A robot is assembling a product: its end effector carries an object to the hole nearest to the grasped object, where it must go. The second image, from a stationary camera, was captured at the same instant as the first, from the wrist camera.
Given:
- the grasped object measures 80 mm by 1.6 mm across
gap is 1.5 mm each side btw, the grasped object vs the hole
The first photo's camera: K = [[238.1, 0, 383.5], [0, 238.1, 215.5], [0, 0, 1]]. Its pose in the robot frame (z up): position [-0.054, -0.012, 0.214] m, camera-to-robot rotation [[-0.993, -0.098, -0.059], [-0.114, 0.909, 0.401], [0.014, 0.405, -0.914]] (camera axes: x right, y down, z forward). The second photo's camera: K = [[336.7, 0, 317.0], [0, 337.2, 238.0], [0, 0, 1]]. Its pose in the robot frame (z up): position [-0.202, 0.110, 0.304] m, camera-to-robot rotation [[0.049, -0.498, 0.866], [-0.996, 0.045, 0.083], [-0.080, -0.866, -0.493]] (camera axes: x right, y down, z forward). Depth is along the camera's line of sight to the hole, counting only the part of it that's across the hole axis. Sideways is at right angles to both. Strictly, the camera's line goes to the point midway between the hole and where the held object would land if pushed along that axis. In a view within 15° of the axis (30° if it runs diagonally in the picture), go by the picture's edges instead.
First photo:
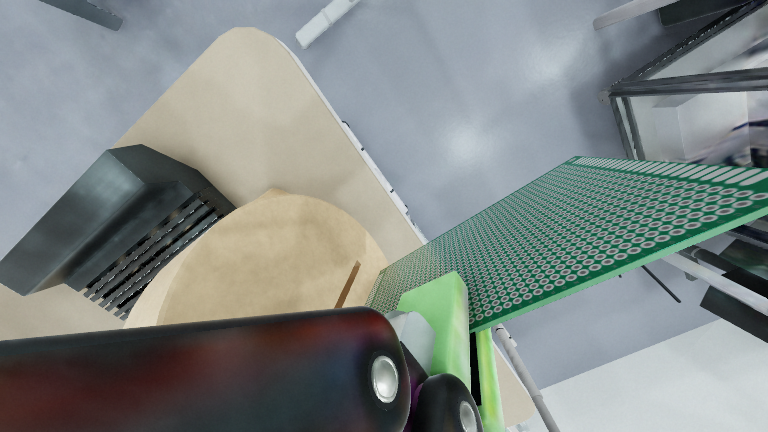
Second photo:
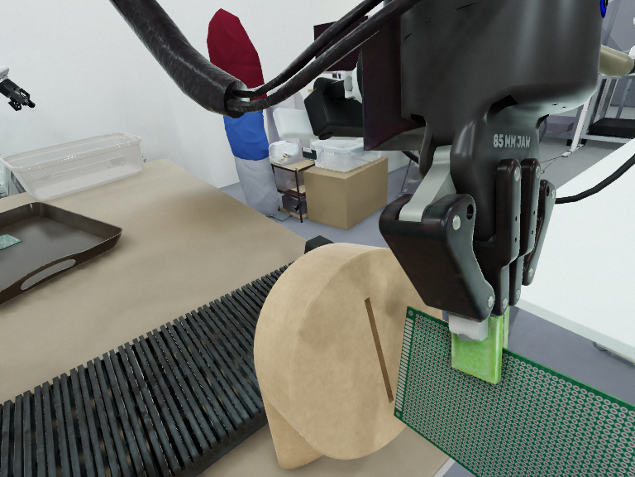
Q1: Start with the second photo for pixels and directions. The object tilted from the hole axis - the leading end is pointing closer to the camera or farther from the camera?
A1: closer

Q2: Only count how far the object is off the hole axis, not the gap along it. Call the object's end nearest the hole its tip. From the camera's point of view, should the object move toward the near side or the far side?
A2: Toward the far side.

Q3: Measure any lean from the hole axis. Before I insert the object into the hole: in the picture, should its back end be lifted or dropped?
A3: Lifted

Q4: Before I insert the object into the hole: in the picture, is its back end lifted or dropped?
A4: Dropped

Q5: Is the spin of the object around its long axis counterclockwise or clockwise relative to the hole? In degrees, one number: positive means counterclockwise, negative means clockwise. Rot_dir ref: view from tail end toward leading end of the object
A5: -13

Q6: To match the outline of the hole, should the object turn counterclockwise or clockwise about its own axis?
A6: counterclockwise

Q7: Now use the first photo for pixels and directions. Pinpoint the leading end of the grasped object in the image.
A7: (362, 312)

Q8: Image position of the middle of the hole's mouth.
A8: (333, 316)

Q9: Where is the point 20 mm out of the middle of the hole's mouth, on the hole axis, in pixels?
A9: (362, 309)

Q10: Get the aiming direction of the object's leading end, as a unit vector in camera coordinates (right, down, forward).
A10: [-0.78, 0.53, 0.33]

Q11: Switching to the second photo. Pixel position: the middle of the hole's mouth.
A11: (379, 352)

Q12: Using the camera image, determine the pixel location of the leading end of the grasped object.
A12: (400, 363)

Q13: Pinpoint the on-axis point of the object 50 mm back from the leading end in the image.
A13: (480, 410)

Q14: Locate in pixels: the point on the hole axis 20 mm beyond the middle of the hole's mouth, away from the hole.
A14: (402, 363)

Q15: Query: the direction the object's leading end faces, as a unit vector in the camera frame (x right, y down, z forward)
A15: [-0.66, -0.23, 0.71]

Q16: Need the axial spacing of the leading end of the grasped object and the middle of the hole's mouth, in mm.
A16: 19.7 mm

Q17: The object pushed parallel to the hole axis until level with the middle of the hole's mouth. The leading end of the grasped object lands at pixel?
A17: (378, 352)

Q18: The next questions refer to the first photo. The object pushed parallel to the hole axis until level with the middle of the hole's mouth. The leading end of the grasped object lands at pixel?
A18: (334, 319)
